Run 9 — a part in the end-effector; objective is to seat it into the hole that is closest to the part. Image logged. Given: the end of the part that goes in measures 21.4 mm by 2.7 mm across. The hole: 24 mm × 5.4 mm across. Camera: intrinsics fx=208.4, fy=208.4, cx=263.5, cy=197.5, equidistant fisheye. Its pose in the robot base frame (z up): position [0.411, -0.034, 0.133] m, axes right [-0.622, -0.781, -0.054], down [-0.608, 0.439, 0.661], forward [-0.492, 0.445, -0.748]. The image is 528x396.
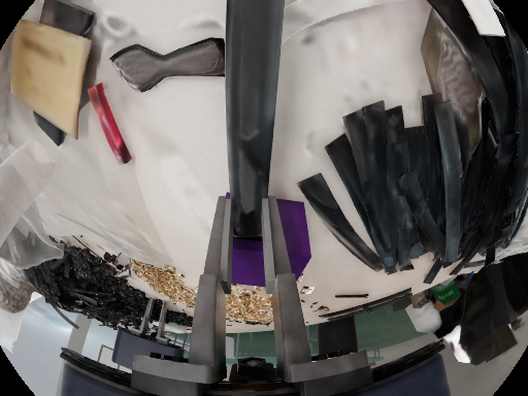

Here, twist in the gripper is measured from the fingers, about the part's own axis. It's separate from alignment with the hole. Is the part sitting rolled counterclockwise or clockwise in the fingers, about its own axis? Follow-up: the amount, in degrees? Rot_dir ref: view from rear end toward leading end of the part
Counterclockwise, 2°

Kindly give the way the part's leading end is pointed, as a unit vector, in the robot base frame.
[-0.74, 0.67, -0.02]

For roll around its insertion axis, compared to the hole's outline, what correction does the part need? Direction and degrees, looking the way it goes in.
Clockwise 7°

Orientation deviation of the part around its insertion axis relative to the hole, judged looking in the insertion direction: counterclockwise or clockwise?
counterclockwise

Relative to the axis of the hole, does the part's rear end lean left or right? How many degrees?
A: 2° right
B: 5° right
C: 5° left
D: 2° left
C

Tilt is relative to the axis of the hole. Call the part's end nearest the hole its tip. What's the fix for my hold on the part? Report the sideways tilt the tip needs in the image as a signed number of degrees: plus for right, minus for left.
-5°

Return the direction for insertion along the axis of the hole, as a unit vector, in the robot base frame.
[-0.69, 0.73, 0.00]

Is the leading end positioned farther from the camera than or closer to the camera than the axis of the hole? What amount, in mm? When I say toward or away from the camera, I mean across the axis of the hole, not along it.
Farther, 1 mm

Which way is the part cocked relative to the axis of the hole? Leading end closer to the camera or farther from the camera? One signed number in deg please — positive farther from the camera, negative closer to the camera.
1

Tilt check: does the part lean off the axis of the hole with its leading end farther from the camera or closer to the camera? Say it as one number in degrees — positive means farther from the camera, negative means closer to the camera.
1

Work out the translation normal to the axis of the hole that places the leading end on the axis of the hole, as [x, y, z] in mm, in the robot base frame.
[0.1, 0.1, 0.5]

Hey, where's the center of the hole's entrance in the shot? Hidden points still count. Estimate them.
(248, 237)

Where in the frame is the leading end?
(248, 235)

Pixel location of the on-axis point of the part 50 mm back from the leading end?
(249, 177)

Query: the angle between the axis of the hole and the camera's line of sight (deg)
37°

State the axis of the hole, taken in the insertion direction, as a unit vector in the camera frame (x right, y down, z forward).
[-0.14, 0.74, 0.66]

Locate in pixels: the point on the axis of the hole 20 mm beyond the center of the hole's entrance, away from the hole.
(251, 217)

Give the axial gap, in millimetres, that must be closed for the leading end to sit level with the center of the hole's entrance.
1 mm

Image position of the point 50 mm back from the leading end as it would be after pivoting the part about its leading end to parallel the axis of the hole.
(257, 176)

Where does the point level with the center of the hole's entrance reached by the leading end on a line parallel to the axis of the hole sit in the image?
(248, 236)
